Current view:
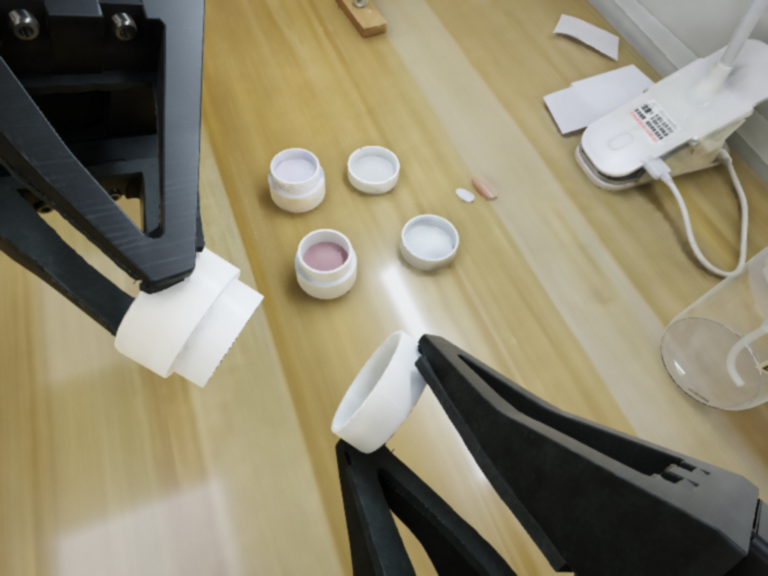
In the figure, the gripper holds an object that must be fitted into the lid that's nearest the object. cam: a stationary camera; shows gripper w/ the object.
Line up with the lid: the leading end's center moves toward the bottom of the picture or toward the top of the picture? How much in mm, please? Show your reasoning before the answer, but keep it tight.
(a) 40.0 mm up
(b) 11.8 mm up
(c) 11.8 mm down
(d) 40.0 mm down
Leading end at (234, 341), lid at (366, 379)
Gap along the axis ≈ 35.4 mm
Pushed straight in, it lands at (340, 414)
Its miss has a component of 43.4 px toward the bottom of the picture
Scale that way ≈ 3.67 px/mm
Offset = 43.4 / 3.67 = 11.8 mm
Answer: b
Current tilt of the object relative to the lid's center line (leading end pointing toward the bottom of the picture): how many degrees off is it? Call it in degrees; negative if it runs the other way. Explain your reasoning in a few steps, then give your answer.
Leading end at (234, 341)
20 mm back along its center line: (168, 301)
If it were straight, that would be at (171, 298)
The difference has a component of 4.1 px toward the bottom of the picture
At about 3.9 px/mm, that's 4.1 / 3.9 = 1.1 mm
Its rear end leans asin(1.1 / 20) = 3° that way, so its leading end points toward the top of the picture
Answer: -3
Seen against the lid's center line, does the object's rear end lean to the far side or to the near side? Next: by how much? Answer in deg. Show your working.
If it were straight, the object would be seen about 94° from end-on
It's seen about 91° from end-on
Its rear end leans 94 - 91 = 3° to the near side, so its leading end points to the far side
Answer: 3° to the near side
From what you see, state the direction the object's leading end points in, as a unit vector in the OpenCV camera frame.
[0.82, 0.55, 0.17]
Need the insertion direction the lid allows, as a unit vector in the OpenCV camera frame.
[0.80, 0.59, 0.11]
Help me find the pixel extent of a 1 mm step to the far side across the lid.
0.7
